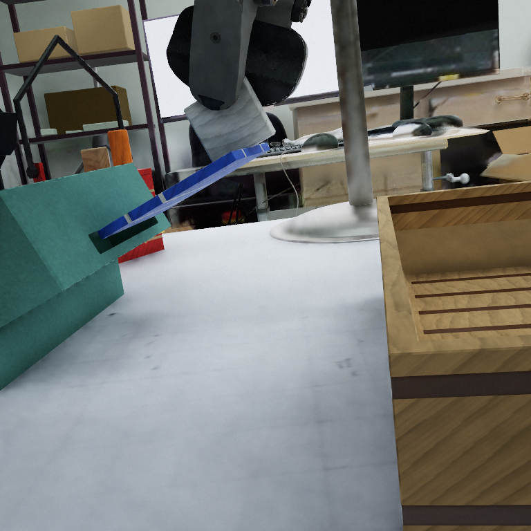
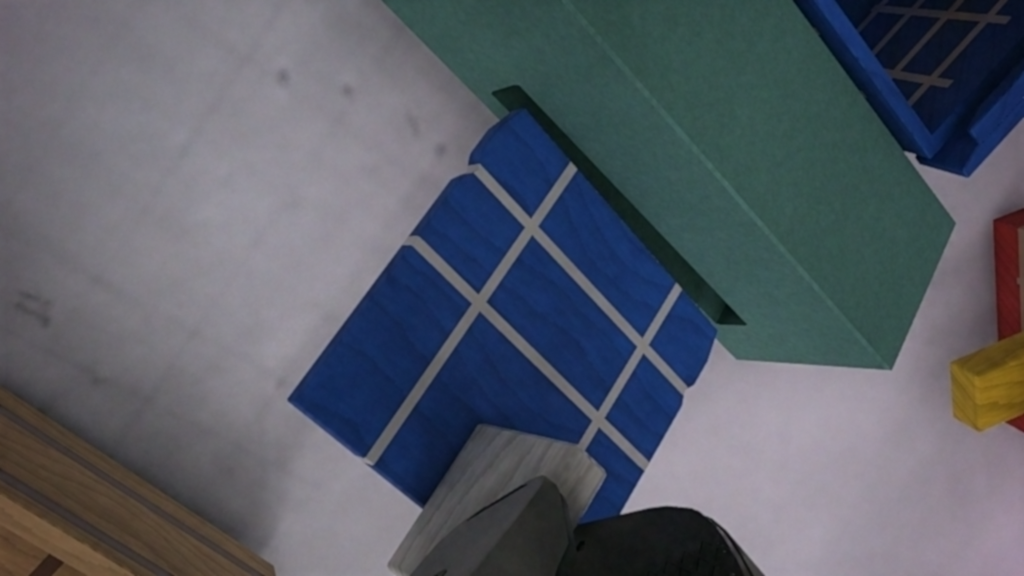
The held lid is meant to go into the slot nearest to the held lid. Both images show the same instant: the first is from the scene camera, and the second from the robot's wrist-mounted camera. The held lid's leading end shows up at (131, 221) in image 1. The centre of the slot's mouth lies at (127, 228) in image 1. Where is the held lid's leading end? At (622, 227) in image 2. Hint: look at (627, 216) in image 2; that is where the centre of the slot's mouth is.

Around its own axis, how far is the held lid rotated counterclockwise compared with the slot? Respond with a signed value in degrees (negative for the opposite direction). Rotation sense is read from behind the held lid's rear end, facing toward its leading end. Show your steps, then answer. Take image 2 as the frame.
Across its leading end, its midline runs from (517, 107) to (713, 331)
Matched to the slot, that would run from (515, 107) to (715, 331)
So it's rolled about 1° clockwise
Final answer: -1

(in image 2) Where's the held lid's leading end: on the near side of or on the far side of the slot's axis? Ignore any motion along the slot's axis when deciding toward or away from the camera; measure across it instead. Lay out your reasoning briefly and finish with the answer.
Image 2: leading end at (622, 227), slot at (627, 216)
Image 1: leading end at (131, 221), slot at (127, 228)
Let g be the gap along the axis, d the offset away from image 2's camera, and s the offset to the right in image 2
s ≈ 0.3 mm
In image 2 it looks 2.3 mm out along the axis: 0.89 g + 0.45 d = 2.3
In image 1 it looks -1.6 mm across the axis (down is positive): 0.86 d - 0.51 s = -1.6
Solving: g = 3.4 mm, d = -1.7 mm
Final answer: Near side

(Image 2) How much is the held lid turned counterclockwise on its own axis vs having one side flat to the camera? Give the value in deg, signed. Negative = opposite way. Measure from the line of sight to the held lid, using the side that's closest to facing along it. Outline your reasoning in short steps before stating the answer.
Across its leading end, its midline runs from (517, 107) to (713, 331)
Square to the camera, that would run from (482, 137) to (766, 319)
So it's rolled about 32° clockwise
Final answer: -32

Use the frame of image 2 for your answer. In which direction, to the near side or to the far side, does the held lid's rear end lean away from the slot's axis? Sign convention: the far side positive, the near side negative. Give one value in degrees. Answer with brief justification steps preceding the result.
If it were straight, the held lid would be seen about 64° from end-on
It's seen about 63° from end-on
Its rear end leans 64 - 63 = 1° to the near side, so its leading end points to the far side
Final answer: -1
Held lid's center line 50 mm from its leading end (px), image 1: (219, 170)
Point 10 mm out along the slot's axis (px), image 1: (144, 217)
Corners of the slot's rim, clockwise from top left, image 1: (87, 234), (149, 207), (158, 222), (100, 254)
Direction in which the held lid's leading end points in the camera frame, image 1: [-0.85, 0.44, 0.29]
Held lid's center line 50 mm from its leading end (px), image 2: (488, 434)
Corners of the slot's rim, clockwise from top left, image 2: (489, 92), (517, 83), (748, 325), (716, 324)
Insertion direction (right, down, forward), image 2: [0.49, -0.80, 0.34]
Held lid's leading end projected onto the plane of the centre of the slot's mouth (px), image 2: (630, 213)
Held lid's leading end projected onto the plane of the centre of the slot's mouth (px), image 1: (125, 225)

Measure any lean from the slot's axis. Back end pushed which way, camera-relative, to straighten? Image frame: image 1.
Away from the camera.

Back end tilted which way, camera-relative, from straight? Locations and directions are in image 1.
Toward the camera.

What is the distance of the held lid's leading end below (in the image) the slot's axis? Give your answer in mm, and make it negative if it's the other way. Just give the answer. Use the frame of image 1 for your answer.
-1.6
